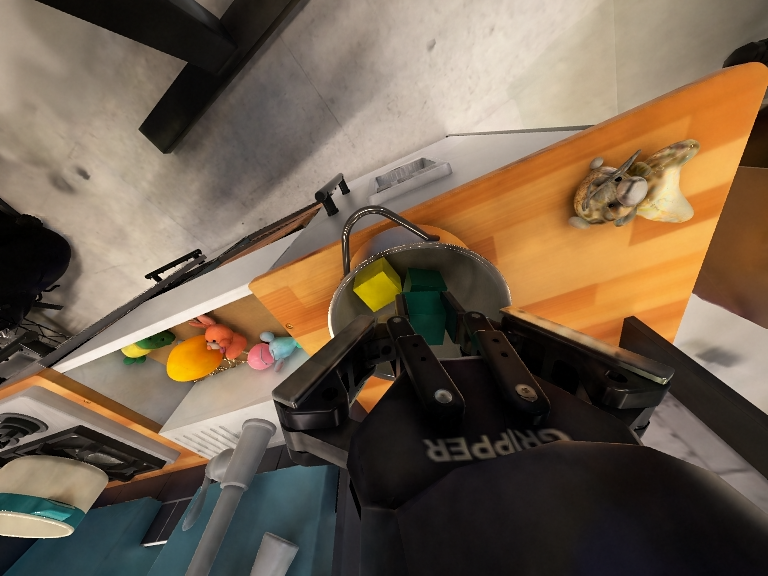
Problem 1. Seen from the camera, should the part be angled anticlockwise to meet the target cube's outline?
No

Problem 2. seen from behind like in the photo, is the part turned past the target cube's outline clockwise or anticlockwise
anticlockwise

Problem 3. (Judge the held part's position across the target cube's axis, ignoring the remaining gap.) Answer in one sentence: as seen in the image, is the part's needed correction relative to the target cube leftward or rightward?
Its needed correction is rightward.

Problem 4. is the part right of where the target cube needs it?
no
